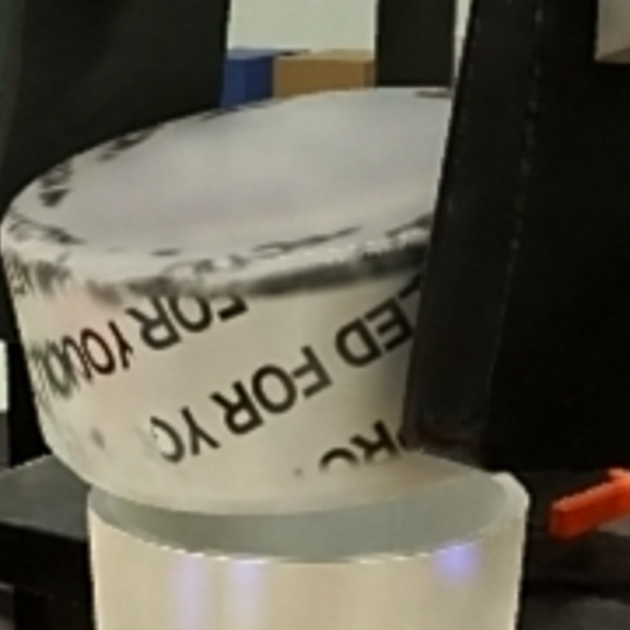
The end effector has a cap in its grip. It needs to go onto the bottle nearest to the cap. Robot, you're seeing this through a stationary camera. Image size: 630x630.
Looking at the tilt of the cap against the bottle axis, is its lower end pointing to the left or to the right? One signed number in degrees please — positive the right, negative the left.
+7.3
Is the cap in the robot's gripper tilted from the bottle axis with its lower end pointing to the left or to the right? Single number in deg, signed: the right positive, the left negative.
+7.3
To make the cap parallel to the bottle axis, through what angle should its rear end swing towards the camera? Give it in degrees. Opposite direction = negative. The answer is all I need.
-9.3
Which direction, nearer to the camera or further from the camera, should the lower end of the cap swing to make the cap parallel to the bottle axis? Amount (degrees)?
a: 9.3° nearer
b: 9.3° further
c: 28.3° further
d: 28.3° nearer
a
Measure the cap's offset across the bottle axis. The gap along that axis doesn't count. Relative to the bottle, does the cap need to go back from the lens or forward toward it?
Forward toward the lens, 2.2 mm.
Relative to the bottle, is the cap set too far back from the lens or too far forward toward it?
Too far back from the lens, 2.2 mm.
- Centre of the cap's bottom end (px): (310, 402)
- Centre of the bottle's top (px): (303, 492)
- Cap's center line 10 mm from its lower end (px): (293, 271)
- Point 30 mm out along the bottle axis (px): (307, 65)
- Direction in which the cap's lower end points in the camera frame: [0.20, 0.89, 0.42]
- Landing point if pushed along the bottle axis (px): (309, 483)
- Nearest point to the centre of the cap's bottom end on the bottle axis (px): (303, 410)
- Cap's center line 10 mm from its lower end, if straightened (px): (312, 264)
